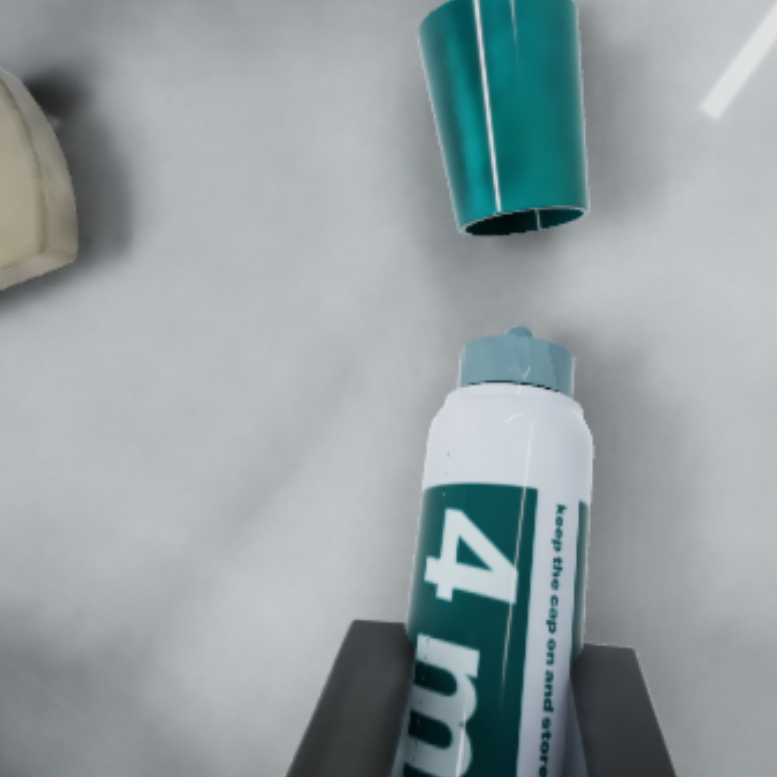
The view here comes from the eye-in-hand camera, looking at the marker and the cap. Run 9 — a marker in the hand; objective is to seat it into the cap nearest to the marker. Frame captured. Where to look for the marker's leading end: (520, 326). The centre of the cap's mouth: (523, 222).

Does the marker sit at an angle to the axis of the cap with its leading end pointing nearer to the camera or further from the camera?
further
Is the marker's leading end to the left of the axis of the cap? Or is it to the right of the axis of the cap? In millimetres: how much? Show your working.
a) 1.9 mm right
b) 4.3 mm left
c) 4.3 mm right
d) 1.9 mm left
Leading end at (520, 326), cap at (523, 222)
Gap along the axis ≈ 11.4 mm
Pushed straight in, it lands at (506, 225)
Its miss has a component of 17.1 px to the left
Scale that way ≈ 9.0 px/mm
Offset = 17.1 / 9.0 = 1.9 mm
Answer: d
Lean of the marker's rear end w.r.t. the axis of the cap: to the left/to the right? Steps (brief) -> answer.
Leading end at (520, 326)
30 mm back along its center line: (495, 603)
If it were straight, that would be at (556, 594)
The difference has a component of 56.6 px to the left
At about 9.52 px/mm, that's 56.6 / 9.52 = 5.9 mm
Its rear end leans asin(5.9 / 30) = 11° that way, so its leading end points to the right
Answer: left
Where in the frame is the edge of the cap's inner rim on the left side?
(464, 230)
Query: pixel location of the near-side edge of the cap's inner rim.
(522, 210)
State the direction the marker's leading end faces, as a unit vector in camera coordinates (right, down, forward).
[0.10, -0.93, 0.35]
